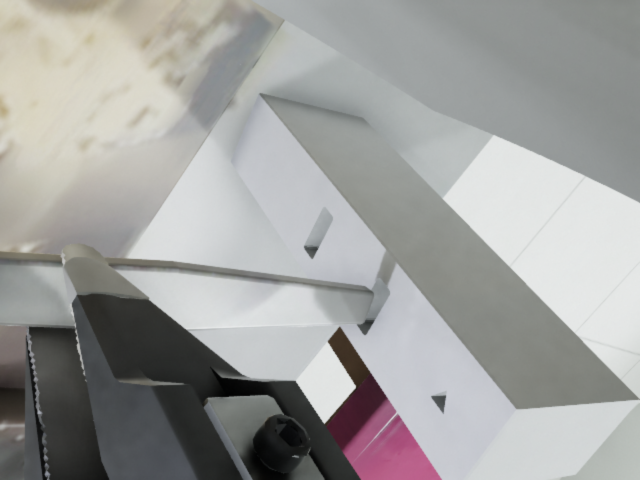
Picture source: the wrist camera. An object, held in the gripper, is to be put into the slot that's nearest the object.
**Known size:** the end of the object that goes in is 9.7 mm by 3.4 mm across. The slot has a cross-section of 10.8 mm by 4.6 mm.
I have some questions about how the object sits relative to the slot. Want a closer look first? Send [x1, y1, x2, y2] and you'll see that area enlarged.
[180, 200, 440, 460]
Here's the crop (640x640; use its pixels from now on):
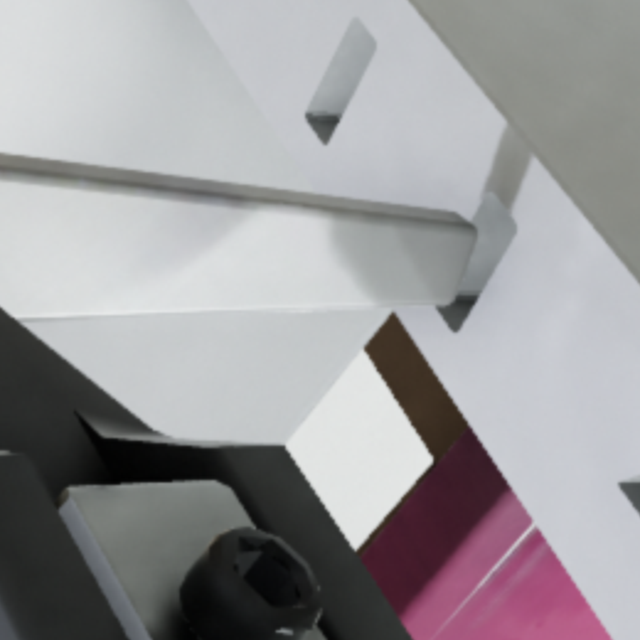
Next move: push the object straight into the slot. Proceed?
No. Twist the object 15° clockwise, as seen from its back end. Then slide it straight in.
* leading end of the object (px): (458, 258)
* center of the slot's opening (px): (472, 262)
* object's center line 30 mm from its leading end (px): (103, 240)
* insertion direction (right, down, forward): [0.80, 0.09, 0.59]
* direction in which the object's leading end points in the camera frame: [0.81, 0.09, 0.59]
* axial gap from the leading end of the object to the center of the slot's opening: 1.6 mm
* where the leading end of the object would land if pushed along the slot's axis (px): (474, 259)
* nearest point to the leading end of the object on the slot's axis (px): (456, 262)
